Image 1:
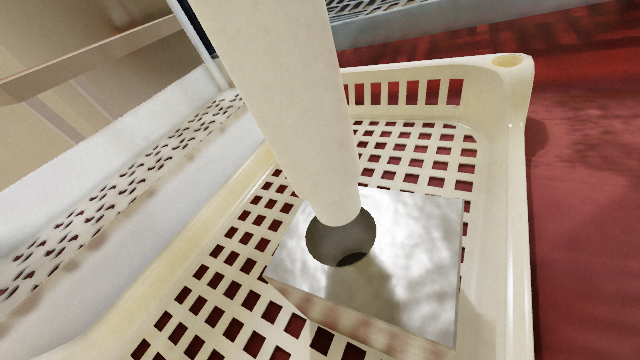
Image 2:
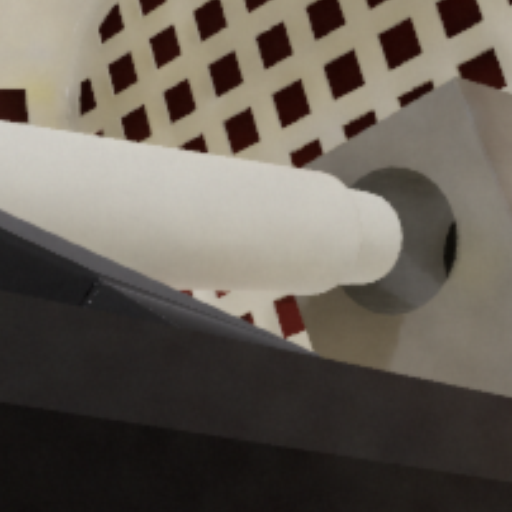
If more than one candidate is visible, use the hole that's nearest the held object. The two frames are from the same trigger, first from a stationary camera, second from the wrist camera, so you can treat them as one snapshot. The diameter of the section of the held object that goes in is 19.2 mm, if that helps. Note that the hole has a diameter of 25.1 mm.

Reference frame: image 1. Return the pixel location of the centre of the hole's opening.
[339, 231]
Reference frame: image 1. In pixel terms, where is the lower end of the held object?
[337, 205]
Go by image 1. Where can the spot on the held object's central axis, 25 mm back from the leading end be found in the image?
[314, 144]
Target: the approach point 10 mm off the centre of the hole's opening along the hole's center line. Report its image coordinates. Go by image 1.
[332, 214]
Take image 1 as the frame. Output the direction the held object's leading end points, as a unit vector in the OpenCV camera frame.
[0.28, 0.67, 0.69]
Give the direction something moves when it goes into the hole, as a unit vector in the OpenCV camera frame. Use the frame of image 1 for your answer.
[0.27, 0.68, 0.68]
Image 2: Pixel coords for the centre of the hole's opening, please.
[390, 240]
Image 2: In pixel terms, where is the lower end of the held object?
[362, 238]
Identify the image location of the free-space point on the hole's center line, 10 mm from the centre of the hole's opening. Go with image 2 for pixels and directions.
[358, 236]
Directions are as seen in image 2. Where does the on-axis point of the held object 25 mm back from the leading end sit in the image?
[268, 228]
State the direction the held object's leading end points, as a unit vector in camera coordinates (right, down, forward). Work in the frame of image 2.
[0.70, 0.09, 0.71]
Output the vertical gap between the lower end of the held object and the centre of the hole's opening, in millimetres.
12
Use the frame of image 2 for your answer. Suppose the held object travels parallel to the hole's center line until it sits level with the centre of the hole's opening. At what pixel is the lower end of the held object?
[402, 243]
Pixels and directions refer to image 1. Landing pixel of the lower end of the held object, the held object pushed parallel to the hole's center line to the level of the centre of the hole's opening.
[345, 227]
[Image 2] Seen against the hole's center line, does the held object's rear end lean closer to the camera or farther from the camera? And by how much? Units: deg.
1 degree farther
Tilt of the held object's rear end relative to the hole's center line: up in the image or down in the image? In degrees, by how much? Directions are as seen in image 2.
1 degree down
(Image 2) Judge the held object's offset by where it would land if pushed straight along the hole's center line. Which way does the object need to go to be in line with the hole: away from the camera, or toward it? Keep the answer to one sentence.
It needs to go away from the camera.
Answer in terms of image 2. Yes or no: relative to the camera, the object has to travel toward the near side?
No
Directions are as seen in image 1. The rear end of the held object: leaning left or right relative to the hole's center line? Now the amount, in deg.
0 degrees
